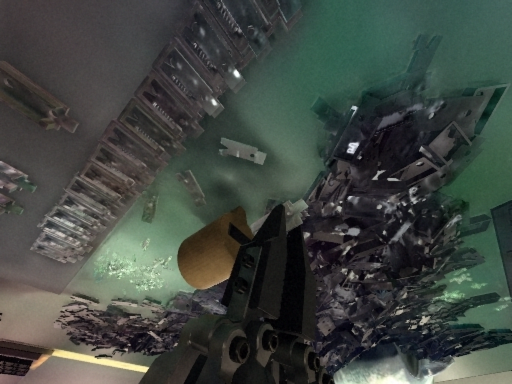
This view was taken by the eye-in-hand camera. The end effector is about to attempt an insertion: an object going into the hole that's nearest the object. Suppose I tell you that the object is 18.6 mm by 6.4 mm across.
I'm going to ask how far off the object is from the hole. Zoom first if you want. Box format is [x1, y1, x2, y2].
[200, 180, 350, 330]
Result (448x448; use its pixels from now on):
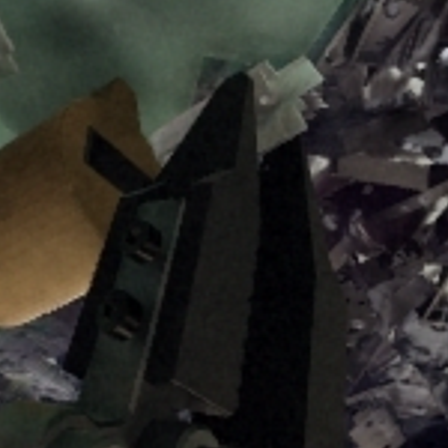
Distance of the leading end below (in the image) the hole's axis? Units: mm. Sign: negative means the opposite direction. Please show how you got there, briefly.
Leading end at (175, 164), hole at (122, 172)
Gap along the axis ≈ 13.6 mm
Pushed straight in, it lands at (129, 189)
Its miss has a component of 18.0 px toward the bottom of the picture
Scale that way ≈ 4.29 px/mm
Offset = 18.0 / 4.29 = 4.2 mm
Answer: +4.2
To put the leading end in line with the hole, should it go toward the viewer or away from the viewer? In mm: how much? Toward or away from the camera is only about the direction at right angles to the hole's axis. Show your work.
Leading end at (175, 164), hole at (122, 172)
Gap along the axis ≈ 13.6 mm
Pushed straight in, it lands at (129, 189)
Its miss has a component of 0.9 px toward the viewer
Scale that way ≈ 2.17 px/mm
Offset = 0.9 / 2.17 = 0.4 mm
Answer: away, 0.4 mm
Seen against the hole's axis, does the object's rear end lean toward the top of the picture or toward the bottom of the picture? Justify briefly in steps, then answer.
Leading end at (175, 164)
30 mm back along its center line: (287, 95)
If it were straight, that would be at (289, 101)
The difference has a component of 7.0 px toward the top of the picture
At about 4.84 px/mm, that's 7.0 / 4.84 = 1.4 mm
Its rear end leans asin(1.4 / 30) = 3° that way, so its leading end points toward the bottom of the picture
Answer: up
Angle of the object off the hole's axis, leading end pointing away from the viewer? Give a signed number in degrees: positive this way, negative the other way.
-3
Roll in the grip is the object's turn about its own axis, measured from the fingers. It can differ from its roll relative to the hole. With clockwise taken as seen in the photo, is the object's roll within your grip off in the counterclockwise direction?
Yes
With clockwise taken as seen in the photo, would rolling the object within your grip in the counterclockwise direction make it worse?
Yes
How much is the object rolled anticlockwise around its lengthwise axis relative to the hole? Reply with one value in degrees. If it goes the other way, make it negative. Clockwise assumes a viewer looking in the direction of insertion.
+10
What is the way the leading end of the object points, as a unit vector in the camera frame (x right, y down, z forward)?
[-0.79, 0.56, 0.27]
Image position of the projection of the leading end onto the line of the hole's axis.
(167, 147)
